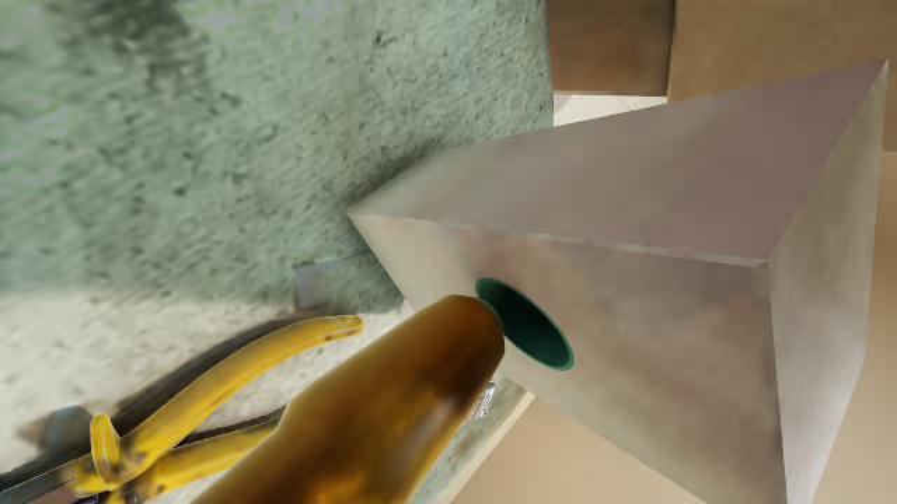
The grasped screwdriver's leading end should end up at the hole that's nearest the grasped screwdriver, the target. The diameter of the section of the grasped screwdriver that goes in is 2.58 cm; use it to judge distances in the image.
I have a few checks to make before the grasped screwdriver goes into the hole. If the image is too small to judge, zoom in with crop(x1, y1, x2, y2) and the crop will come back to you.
crop(210, 34, 680, 504)
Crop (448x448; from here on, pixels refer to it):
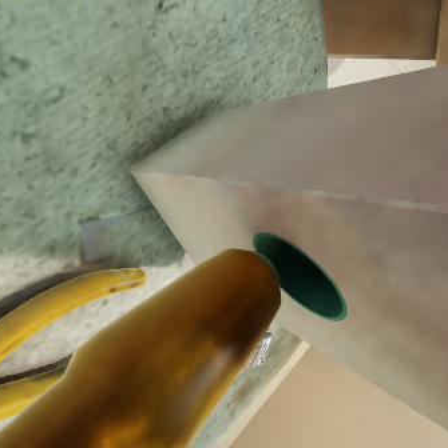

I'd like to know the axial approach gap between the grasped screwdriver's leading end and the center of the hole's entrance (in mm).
4.7

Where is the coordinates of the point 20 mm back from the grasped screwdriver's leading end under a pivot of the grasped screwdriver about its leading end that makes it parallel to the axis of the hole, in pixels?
(202, 328)

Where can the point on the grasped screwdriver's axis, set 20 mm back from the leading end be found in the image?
(204, 324)

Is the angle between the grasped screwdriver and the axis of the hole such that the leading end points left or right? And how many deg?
0 deg

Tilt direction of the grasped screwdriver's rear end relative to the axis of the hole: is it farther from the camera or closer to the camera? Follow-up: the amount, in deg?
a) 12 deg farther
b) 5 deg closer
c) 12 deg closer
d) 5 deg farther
c

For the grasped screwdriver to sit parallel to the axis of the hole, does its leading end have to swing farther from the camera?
No

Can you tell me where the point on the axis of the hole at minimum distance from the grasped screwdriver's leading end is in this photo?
(283, 290)

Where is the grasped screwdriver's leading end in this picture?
(261, 268)

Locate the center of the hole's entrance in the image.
(295, 277)

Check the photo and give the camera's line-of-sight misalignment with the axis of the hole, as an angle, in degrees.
68

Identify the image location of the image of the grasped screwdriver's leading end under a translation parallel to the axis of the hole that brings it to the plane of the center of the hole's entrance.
(274, 255)
